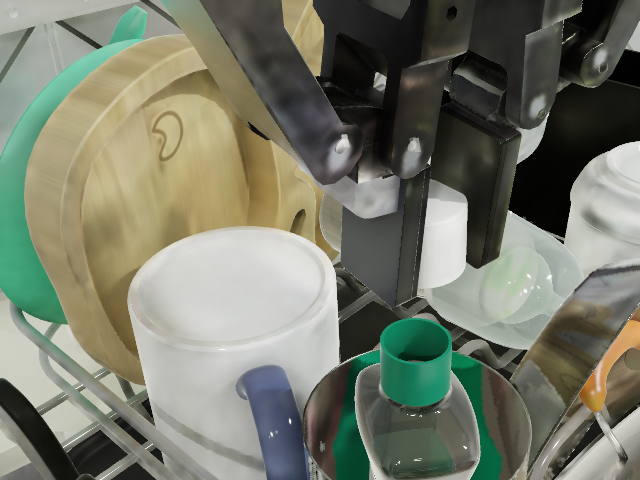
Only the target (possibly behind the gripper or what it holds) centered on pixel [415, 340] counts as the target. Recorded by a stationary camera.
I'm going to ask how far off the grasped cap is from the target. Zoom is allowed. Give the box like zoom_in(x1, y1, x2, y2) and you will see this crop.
zoom_in(320, 220, 560, 460)
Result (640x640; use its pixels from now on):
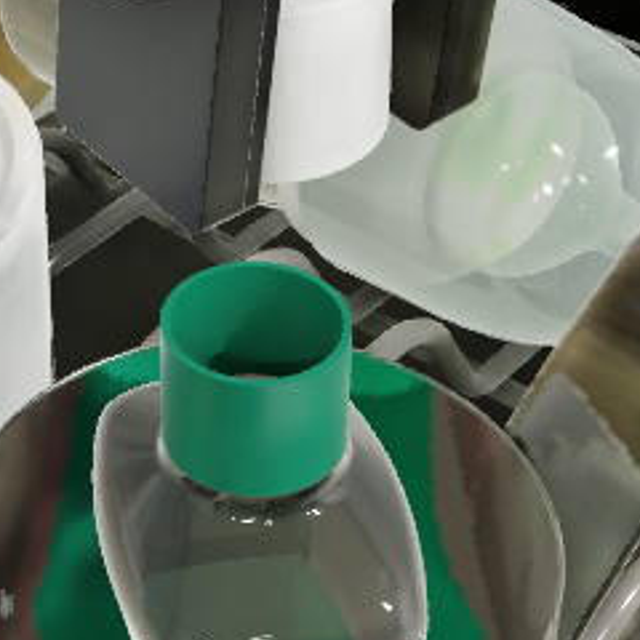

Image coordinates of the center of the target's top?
(255, 320)

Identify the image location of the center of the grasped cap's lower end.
(263, 113)

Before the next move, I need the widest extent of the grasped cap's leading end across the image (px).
249 px

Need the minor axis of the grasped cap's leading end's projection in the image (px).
137 px

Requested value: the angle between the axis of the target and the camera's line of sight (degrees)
50°

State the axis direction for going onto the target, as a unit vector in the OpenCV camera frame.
[0.05, 0.84, 0.54]

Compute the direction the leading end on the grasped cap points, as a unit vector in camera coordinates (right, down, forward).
[0.06, 0.84, 0.53]

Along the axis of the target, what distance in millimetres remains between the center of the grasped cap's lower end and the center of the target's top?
32 mm

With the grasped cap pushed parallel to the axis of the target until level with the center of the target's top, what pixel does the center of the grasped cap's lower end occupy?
(258, 367)

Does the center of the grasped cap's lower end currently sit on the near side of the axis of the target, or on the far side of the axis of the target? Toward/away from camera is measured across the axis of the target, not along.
Near side

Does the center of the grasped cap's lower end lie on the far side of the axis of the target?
No
